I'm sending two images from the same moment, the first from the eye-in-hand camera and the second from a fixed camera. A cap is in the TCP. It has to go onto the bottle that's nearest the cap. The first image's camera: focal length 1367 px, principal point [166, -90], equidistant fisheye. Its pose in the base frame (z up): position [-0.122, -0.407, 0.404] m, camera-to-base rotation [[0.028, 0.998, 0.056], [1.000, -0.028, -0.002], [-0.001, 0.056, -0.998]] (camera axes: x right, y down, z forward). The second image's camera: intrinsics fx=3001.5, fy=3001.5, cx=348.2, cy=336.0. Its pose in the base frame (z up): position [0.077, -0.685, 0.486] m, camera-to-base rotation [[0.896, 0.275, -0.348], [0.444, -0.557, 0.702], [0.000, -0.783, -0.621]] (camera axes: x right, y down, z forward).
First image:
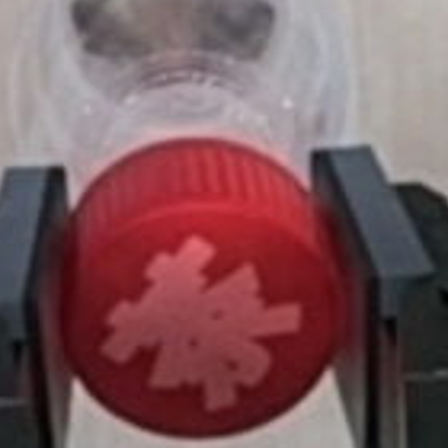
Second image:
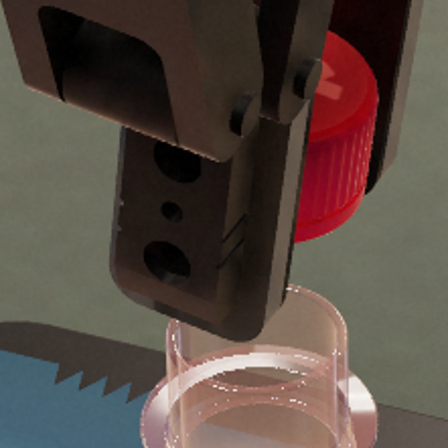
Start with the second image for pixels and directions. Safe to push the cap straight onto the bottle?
Not yet. Tilt the cap's back end 8° left and 3° farther from the camera, pivoting on its leading end. Then guide it straight on.
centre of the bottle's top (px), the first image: [191, 194]
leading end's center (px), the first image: [194, 258]
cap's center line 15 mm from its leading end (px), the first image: [200, 324]
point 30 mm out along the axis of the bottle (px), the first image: [196, 266]
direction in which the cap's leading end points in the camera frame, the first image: [-0.02, -0.20, 0.98]
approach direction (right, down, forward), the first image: [0.00, -0.06, 1.00]
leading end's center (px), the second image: [252, 173]
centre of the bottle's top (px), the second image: [256, 334]
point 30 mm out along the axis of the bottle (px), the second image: [252, 153]
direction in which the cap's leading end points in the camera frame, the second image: [-0.14, 0.74, 0.65]
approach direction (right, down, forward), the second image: [0.00, 0.78, 0.62]
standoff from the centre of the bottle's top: 26.9 mm
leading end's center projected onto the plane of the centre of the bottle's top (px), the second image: [256, 335]
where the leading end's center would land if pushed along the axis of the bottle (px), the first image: [190, 195]
